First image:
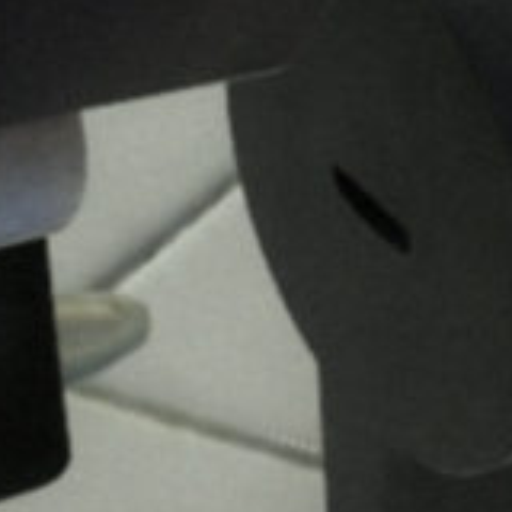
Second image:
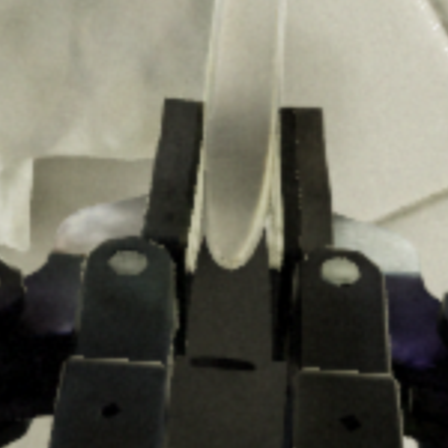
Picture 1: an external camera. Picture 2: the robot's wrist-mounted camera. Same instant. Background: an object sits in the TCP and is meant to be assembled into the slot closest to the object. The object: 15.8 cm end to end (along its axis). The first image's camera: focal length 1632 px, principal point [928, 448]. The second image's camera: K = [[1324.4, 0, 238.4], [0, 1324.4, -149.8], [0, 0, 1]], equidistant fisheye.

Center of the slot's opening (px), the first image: [370, 210]
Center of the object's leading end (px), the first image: [147, 313]
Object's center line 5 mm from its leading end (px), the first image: [82, 333]
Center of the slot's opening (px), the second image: [222, 363]
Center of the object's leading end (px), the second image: [228, 266]
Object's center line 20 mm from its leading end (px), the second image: [236, 170]
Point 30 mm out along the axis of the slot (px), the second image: [231, 231]
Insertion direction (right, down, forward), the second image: [-0.05, 0.93, 0.38]
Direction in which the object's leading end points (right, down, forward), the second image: [-0.07, 0.93, 0.35]
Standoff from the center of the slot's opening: 19.1 mm
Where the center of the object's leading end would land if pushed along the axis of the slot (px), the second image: [223, 347]
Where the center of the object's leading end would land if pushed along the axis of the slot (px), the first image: [369, 250]
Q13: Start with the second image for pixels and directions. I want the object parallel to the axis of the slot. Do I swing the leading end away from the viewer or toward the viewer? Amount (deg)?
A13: Away, 1.4°
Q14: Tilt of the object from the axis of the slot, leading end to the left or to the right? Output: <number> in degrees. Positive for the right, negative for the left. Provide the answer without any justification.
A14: -0.7
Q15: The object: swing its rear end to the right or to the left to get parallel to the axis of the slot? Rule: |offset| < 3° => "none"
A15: none
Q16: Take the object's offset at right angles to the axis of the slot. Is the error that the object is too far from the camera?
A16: Yes
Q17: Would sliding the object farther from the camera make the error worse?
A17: Yes
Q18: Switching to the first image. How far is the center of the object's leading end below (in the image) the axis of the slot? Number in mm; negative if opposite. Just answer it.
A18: +3.2
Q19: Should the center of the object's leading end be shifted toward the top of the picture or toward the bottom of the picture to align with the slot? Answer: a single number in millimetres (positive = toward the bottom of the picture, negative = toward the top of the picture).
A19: -3.2
